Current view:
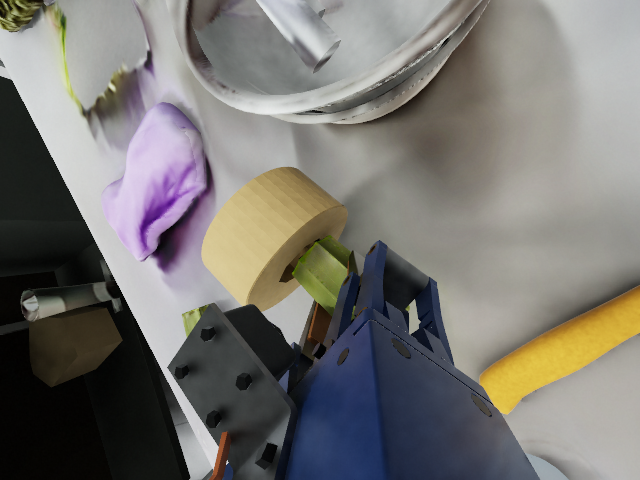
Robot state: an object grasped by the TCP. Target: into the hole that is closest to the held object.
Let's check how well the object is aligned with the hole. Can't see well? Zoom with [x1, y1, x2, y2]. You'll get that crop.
[260, 200, 360, 300]
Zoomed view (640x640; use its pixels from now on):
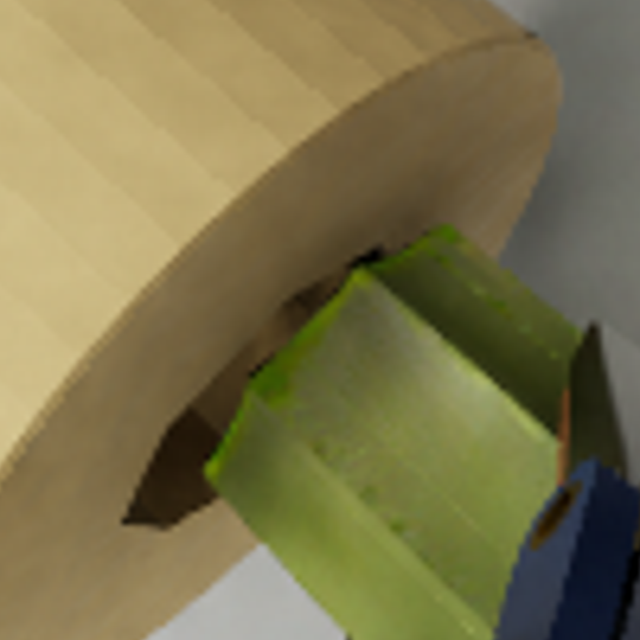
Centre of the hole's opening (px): [268, 397]
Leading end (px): [334, 358]
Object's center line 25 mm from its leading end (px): [498, 515]
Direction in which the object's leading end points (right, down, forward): [-0.70, -0.64, 0.32]
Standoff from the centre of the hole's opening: 3.6 mm
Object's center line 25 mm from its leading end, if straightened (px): [503, 512]
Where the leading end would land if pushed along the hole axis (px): [310, 337]
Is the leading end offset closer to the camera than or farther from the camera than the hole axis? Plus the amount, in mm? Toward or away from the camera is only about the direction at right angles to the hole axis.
Can't tell exactly from this view: somewhere between 8.0 mm closer and 4.0 mm farther. I'd look again from closer, or from another side.
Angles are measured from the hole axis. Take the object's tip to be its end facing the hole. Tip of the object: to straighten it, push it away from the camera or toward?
Toward
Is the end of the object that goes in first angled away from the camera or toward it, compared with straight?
away
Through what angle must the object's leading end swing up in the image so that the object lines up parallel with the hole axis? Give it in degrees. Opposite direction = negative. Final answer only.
-1
